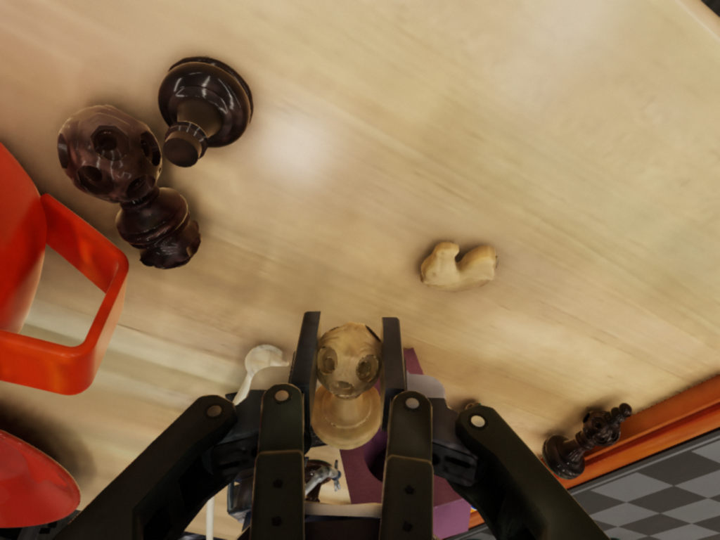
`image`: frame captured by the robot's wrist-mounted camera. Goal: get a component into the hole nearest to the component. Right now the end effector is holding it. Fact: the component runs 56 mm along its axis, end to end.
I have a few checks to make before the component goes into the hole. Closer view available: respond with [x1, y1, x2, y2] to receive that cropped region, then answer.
[240, 280, 500, 540]
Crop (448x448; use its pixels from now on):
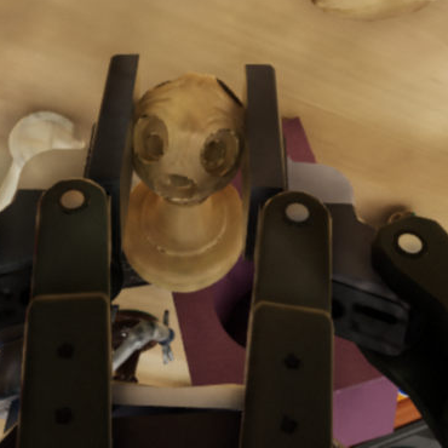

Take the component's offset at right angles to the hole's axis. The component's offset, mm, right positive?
-20.5 mm

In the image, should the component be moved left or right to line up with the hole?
Right

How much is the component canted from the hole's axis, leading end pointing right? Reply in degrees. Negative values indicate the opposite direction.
-9

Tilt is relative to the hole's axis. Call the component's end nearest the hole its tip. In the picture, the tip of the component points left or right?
left

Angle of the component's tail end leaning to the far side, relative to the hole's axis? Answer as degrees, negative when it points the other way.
-3

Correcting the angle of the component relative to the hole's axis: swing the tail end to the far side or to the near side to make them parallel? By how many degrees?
Far side, 3°

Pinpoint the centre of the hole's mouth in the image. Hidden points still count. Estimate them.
(274, 292)

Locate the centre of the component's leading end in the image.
(183, 234)

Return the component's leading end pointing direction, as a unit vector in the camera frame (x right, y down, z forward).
[-0.05, 0.69, 0.72]

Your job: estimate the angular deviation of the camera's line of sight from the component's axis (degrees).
27°

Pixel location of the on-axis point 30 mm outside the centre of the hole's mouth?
(268, 239)

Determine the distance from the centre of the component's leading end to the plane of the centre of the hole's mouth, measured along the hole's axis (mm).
36.1 mm
